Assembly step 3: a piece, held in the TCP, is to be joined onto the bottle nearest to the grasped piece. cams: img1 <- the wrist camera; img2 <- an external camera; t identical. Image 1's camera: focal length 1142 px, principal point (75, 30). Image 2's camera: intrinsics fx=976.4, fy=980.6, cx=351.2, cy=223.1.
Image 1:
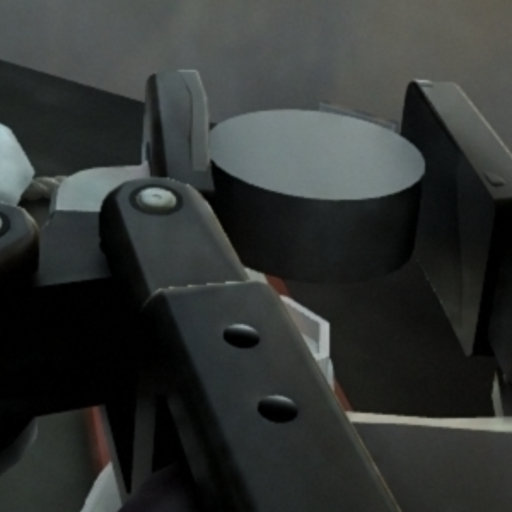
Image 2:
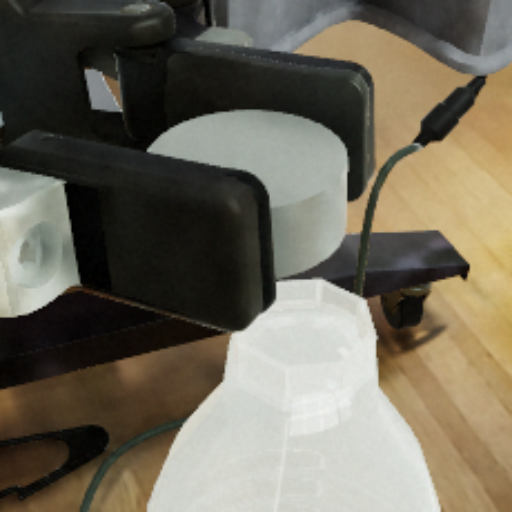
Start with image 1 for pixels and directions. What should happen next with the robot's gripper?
Tilt the piece's rear end 3° away from the camera, pivoting on its leading end. Move the piece 6 mm left and 7 mm away from the camera. Then push it straight on.
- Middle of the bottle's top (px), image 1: (252, 328)
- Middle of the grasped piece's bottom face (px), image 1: (305, 228)
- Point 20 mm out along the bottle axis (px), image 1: (262, 207)
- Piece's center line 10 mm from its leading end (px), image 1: (311, 163)
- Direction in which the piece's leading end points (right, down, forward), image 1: [-0.02, 0.95, 0.32]
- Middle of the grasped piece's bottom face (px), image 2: (249, 224)
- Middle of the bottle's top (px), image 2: (304, 322)
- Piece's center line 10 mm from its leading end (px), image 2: (247, 167)
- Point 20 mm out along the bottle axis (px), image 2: (308, 223)
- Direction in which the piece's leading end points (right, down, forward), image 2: [-0.03, 0.84, 0.55]
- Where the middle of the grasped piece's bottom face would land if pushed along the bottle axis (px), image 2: (249, 326)
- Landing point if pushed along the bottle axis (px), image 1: (293, 357)
